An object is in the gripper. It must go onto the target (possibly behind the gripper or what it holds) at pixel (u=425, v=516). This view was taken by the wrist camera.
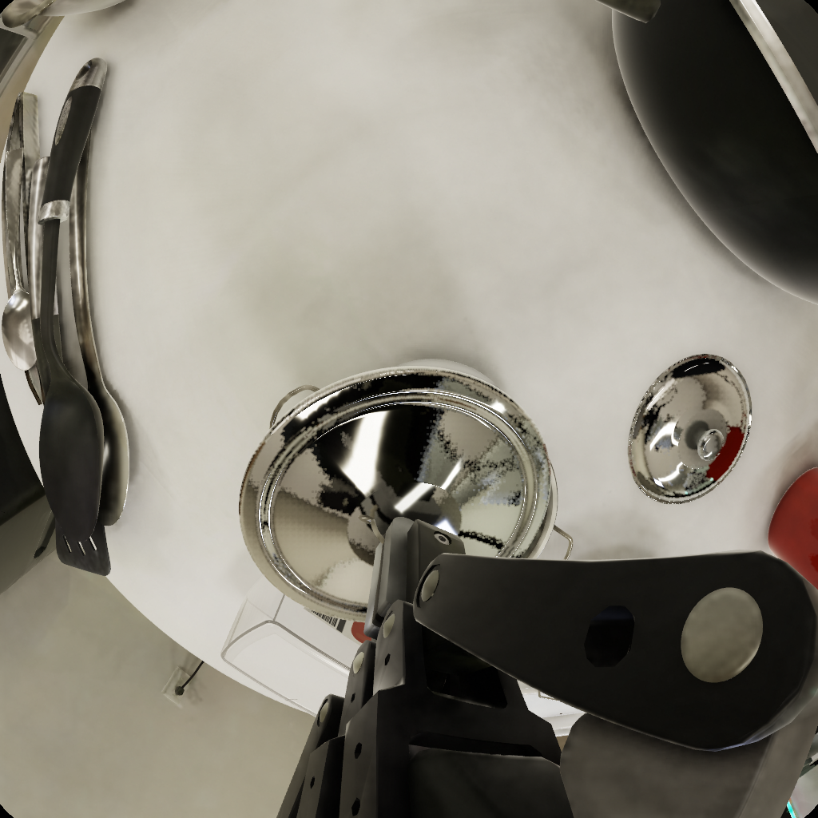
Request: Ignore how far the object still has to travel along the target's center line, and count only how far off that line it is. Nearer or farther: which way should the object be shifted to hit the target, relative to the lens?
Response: Farther
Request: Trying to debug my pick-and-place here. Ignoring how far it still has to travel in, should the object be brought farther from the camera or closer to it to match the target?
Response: Farther
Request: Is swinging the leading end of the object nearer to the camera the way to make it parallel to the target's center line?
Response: no
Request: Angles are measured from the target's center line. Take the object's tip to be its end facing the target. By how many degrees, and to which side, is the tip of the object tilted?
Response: 17° to the left
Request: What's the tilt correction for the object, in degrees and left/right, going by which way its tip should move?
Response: 17° right
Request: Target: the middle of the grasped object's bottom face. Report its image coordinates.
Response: (403, 522)
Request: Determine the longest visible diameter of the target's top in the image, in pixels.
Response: 263
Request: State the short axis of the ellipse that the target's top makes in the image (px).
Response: 221
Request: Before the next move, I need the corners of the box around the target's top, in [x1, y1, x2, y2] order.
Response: [296, 385, 558, 608]
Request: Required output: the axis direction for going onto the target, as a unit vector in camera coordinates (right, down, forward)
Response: [0.09, -0.31, 0.95]
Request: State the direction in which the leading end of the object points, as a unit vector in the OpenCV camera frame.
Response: [-0.19, -0.39, 0.90]
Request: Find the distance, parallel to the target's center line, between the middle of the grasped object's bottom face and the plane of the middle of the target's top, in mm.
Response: 17.2 mm
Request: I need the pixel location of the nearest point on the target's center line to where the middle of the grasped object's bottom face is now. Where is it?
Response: (421, 545)
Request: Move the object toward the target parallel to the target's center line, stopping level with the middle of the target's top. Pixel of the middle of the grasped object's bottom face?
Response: (408, 494)
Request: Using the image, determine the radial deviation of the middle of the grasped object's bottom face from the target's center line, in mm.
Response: 10.8
